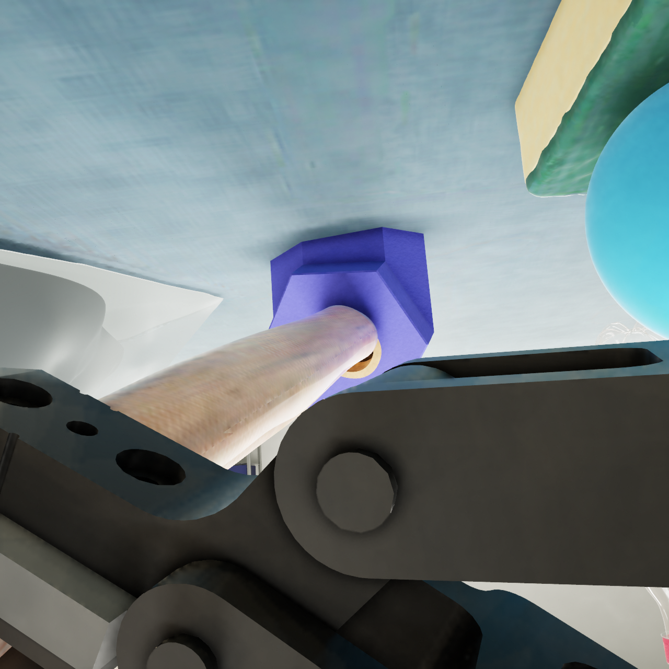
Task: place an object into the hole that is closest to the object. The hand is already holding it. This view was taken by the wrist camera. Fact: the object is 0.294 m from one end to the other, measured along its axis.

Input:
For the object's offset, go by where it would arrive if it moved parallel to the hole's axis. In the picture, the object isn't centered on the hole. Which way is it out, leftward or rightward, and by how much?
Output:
Rightward, 3.1 mm
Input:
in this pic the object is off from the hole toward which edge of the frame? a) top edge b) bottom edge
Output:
a
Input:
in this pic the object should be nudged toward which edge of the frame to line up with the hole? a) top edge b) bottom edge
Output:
b
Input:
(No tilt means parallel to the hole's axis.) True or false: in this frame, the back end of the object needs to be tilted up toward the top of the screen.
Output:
False
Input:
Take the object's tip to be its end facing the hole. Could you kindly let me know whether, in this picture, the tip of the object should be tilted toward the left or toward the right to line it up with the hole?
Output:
The tip should be tilted toward the right.
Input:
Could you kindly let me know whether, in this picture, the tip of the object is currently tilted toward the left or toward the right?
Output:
The tip is tilted toward the left.
